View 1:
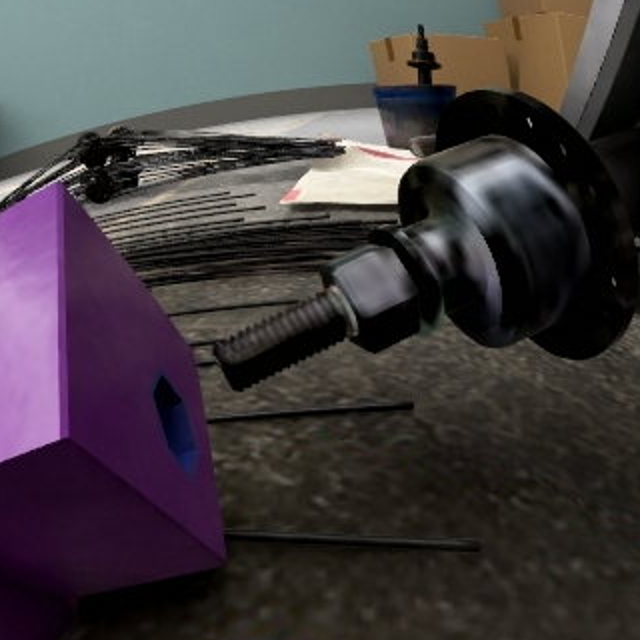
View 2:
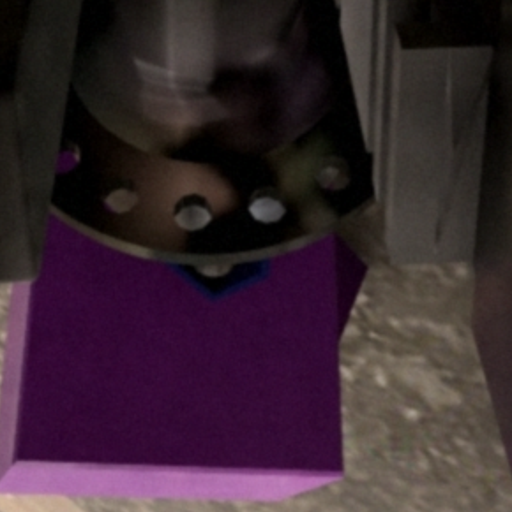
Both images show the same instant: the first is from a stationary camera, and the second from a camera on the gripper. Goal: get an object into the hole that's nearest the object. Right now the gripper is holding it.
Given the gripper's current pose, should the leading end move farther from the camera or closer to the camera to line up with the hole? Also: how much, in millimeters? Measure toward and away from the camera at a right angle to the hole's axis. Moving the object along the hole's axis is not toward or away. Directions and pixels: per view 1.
Farther, 1.9 mm

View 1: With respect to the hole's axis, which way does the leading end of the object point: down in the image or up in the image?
Down

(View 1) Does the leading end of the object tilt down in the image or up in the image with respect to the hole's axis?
Down

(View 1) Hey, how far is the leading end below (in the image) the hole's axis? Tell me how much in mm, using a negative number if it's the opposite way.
-4.9

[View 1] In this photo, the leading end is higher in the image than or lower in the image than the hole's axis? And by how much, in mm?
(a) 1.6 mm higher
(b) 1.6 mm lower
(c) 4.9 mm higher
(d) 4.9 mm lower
c

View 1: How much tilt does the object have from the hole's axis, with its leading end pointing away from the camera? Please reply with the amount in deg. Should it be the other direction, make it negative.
-13

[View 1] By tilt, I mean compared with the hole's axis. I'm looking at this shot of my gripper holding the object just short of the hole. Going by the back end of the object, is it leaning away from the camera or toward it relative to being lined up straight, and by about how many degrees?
Away from the camera, 13°
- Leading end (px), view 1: [222, 370]
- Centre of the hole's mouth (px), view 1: [176, 423]
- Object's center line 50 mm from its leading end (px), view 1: [509, 233]
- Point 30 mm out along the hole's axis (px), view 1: [380, 360]
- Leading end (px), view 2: [214, 249]
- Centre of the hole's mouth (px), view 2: [218, 237]
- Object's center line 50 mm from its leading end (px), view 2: [210, 53]
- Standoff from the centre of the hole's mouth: 9.2 mm
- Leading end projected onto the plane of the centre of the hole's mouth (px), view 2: [197, 268]
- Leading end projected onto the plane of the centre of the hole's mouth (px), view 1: [161, 392]

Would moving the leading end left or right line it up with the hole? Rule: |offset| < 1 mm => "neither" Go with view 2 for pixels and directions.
Right

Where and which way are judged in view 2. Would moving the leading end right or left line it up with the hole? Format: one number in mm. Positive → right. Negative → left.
2.8

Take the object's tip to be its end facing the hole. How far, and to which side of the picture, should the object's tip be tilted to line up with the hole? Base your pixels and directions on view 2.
15° to the left

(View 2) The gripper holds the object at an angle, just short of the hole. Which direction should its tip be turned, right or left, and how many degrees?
Left, 15 degrees
